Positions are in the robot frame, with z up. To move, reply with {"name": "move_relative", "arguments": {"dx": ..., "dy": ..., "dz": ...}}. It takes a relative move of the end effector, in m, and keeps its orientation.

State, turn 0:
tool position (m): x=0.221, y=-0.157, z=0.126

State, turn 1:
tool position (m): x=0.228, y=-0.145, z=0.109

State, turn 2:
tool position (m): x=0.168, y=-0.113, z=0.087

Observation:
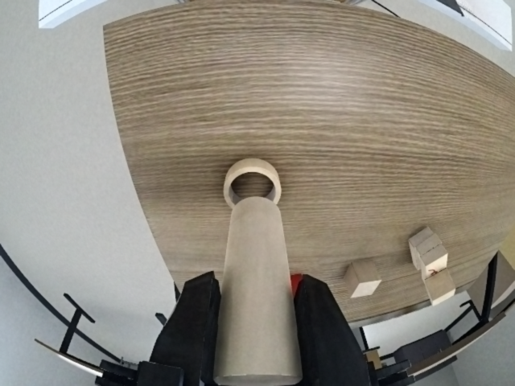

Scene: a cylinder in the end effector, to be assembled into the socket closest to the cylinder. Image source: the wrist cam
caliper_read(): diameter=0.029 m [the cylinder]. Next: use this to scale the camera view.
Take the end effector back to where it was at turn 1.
{"name": "move_relative", "arguments": {"dx": 0.060, "dy": -0.032, "dz": 0.022}}

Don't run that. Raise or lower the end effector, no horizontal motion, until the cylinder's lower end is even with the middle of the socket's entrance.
{"name": "move_relative", "arguments": {"dx": 0.000, "dy": 0.000, "dz": -0.030}}
